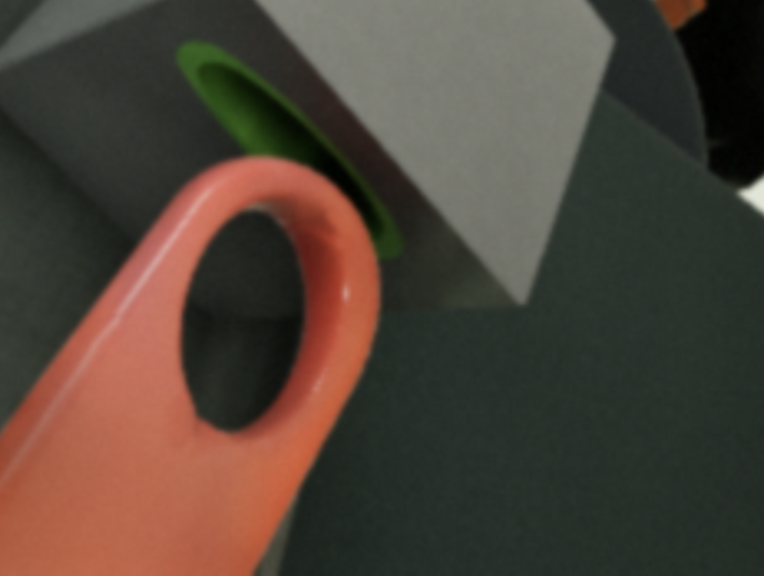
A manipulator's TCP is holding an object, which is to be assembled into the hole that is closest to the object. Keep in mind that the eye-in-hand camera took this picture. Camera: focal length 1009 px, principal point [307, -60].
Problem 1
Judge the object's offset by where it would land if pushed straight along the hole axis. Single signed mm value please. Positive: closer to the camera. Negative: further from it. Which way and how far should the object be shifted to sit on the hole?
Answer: -2.3
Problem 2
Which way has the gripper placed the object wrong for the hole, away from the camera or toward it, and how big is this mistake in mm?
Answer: Toward the camera, 2.3 mm.
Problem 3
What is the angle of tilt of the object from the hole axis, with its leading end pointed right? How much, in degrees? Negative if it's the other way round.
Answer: 1
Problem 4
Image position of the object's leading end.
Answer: [325, 194]
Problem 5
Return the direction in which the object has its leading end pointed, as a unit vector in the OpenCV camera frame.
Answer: [0.45, -0.59, 0.67]
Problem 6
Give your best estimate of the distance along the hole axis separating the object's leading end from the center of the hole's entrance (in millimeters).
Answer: 3.3 mm
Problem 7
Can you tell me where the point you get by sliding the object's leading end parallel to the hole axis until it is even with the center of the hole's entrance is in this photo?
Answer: [340, 168]
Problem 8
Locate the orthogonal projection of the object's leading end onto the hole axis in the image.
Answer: [278, 180]
